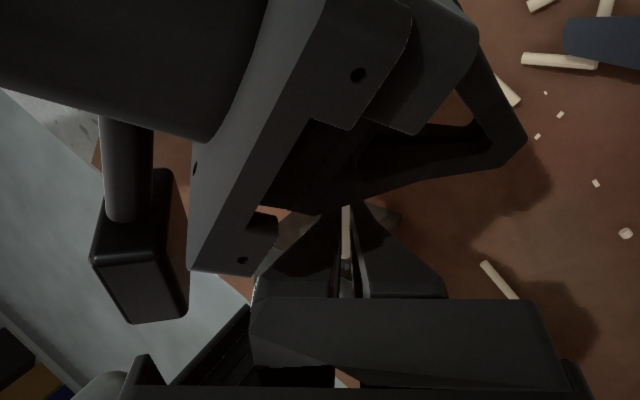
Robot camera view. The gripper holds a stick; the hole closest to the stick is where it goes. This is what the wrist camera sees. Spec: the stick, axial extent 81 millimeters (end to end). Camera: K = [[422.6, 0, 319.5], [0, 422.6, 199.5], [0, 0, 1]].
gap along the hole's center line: 2.5 mm
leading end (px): (344, 256)
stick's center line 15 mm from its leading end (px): (344, 229)

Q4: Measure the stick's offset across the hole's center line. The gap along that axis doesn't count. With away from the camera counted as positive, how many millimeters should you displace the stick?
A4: -4.1 mm

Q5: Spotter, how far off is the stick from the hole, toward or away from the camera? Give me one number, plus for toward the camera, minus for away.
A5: -4.1 mm
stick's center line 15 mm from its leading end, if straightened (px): (349, 229)

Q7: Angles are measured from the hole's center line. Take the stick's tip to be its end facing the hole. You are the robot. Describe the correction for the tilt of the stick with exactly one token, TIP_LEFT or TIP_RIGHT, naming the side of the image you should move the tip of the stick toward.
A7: TIP_LEFT

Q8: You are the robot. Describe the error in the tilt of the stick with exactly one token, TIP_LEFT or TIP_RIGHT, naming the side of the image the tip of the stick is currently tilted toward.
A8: TIP_RIGHT
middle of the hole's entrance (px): (342, 266)
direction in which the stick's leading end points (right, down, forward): [0.02, 0.85, 0.53]

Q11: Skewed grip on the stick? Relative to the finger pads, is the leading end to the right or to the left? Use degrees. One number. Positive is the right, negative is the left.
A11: 0
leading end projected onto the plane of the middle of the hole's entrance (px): (343, 260)
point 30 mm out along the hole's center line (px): (353, 209)

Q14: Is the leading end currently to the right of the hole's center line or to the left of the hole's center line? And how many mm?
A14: 0.0 mm
